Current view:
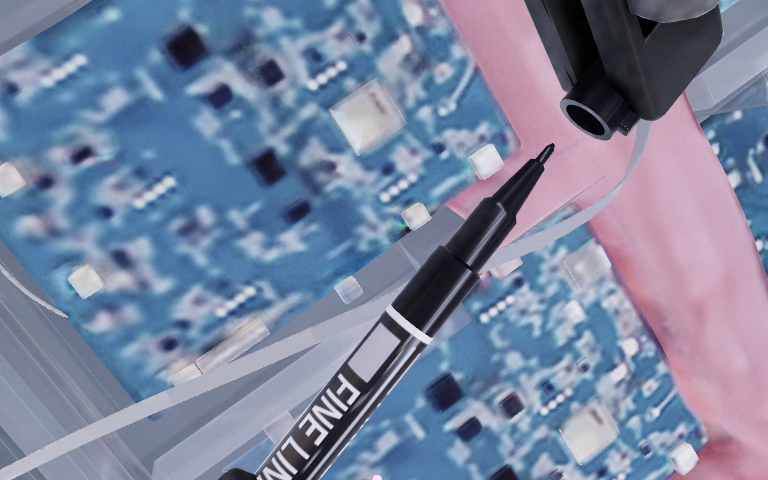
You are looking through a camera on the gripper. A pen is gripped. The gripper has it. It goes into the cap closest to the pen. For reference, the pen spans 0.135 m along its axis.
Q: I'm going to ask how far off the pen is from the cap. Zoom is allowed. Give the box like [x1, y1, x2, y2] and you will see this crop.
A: [440, 20, 700, 280]
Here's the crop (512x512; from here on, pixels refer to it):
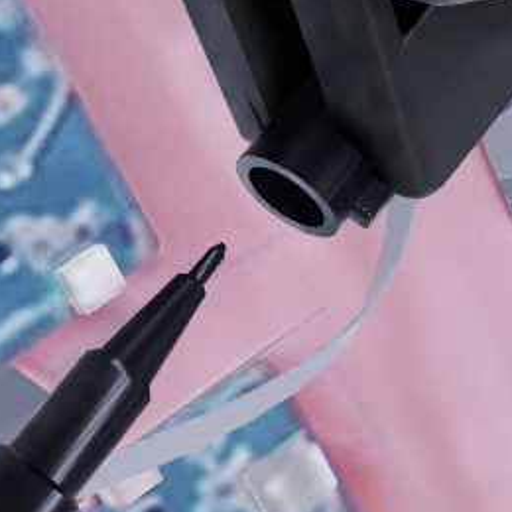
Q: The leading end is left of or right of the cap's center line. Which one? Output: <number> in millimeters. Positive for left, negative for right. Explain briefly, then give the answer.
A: Leading end at (223,244), cap at (286,196)
Gap along the axis ≈ 7.0 mm
Pushed straight in, it lands at (271,186)
Its miss has a component of 18.1 px left
Scale that way ≈ 11.21 px/mm
Offset = 18.1 / 11.21 = 1.6 mm
So: 1.6
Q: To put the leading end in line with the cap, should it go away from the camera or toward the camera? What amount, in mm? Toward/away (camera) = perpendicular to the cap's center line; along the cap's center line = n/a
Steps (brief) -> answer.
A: Leading end at (223,244), cap at (286,196)
Gap along the axis ≈ 7.0 mm
Pushed straight in, it lands at (271,186)
Its miss has a component of 1.0 px away from the camera
Scale that way ≈ 4.27 px/mm
Offset = 1.0 / 4.27 = 0.2 mm
So: 0.2 mm toward
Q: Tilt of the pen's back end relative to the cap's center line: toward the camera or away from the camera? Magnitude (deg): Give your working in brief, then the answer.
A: If it were straight, the pen would be seen about 71° from end-on
It's seen about 79° from end-on
Its back end leans 79 - 71 = 8° away from the camera, so its leading end points toward the camera
So: 8° away
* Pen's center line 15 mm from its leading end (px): (118,375)
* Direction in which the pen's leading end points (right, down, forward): [0.62, -0.78, -0.04]
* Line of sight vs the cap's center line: 68°
